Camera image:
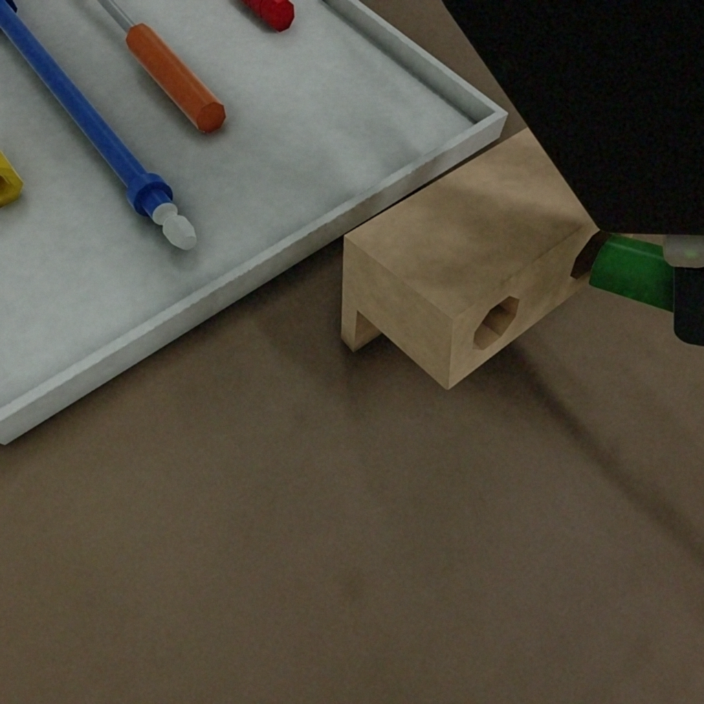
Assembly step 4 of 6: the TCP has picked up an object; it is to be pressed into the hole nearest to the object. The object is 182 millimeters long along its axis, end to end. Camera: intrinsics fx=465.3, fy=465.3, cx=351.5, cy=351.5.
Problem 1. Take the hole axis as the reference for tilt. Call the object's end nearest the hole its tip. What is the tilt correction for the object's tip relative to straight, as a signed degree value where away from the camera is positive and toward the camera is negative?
+3°
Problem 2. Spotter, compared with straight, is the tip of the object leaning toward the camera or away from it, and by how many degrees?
Toward the camera, 3°
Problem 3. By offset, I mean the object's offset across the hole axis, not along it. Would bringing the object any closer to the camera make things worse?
No
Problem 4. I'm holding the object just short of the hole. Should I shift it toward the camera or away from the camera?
I should shift it toward the camera.
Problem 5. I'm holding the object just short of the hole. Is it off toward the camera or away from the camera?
It's off away from the camera.
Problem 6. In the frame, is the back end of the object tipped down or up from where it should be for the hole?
up
